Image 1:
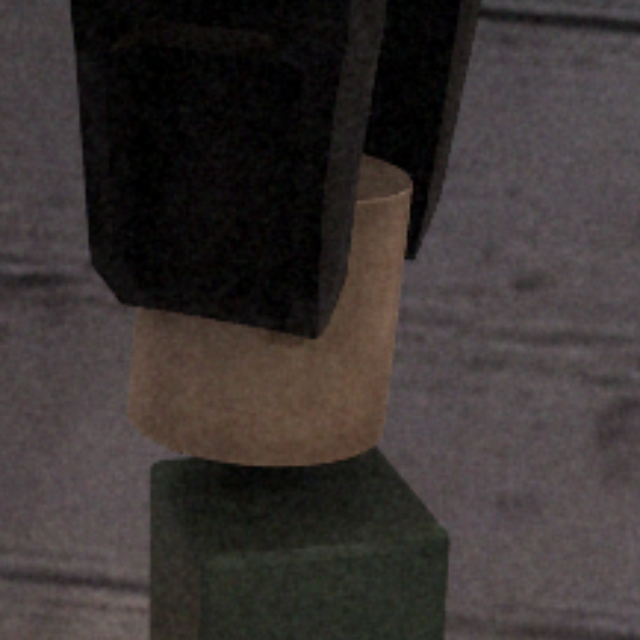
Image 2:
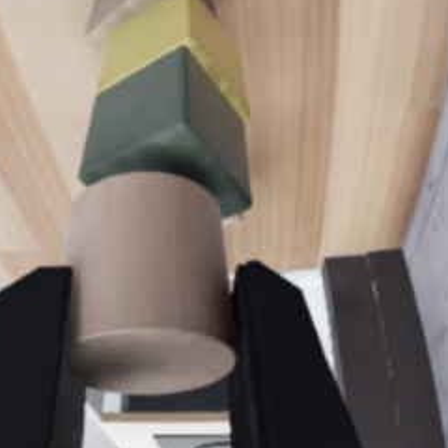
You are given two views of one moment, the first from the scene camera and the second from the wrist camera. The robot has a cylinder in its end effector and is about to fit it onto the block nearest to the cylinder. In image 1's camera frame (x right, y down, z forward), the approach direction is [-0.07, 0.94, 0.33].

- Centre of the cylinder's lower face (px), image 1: [256, 419]
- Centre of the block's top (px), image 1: [296, 493]
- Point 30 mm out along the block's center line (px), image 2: [162, 329]
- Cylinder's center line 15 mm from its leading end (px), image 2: [145, 293]
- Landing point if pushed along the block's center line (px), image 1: [253, 502]
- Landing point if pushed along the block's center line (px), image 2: [147, 183]
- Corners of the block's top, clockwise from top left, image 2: [73, 180], [184, 124], [256, 210], [153, 249]
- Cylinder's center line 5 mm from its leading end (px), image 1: [260, 376]
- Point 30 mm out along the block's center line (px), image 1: [307, 240]
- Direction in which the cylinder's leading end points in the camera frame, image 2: [0.00, -0.76, 0.65]
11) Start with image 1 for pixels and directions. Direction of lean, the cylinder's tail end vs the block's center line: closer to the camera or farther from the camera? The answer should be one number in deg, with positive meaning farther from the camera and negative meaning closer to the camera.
3
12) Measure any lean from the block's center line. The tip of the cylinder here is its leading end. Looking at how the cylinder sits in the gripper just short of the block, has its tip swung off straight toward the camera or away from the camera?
Its tip has swung 3° toward the camera.
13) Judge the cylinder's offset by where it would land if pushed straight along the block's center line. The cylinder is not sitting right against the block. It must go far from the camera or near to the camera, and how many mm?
Far from the camera, by 2.7 mm.
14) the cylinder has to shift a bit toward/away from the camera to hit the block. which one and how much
away, 2.7 mm
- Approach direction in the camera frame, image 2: [0.07, -0.74, 0.67]
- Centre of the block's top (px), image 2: [167, 195]
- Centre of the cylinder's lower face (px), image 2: [144, 222]
